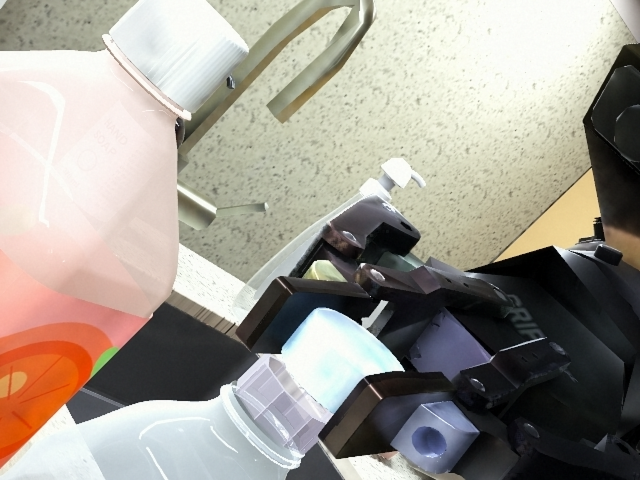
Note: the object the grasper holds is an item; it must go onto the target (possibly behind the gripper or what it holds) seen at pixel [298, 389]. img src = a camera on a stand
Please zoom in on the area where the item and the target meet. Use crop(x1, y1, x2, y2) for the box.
crop(230, 290, 420, 480)
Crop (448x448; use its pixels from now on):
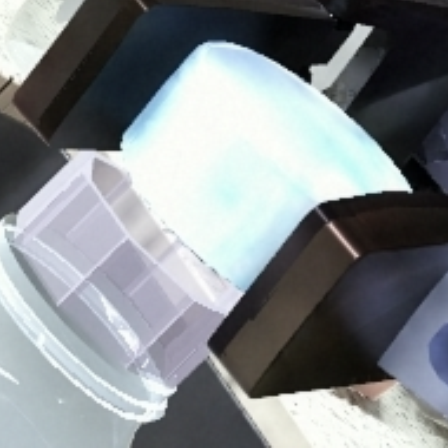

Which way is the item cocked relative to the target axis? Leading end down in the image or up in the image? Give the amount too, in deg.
Down, 6°

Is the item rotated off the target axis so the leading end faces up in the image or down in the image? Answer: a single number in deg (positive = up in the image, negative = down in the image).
-6

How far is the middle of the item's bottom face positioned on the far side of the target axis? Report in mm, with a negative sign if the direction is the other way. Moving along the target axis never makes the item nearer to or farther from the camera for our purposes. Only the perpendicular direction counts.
-4

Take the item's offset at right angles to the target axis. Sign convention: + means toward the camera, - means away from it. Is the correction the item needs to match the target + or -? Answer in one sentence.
The correction is -.

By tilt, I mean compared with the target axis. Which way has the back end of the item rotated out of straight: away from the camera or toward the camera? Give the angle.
Toward the camera, 7°
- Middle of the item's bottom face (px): (234, 227)
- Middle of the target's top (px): (162, 233)
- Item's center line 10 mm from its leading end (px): (289, 161)
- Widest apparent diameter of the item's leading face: 290 px
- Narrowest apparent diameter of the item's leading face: 92 px
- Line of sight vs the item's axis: 71°
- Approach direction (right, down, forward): [-0.70, 0.70, 0.14]
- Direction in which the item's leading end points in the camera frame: [-0.61, 0.76, 0.24]
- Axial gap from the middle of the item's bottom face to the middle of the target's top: 7 mm
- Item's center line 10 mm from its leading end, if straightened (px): (297, 166)
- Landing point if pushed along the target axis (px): (188, 272)
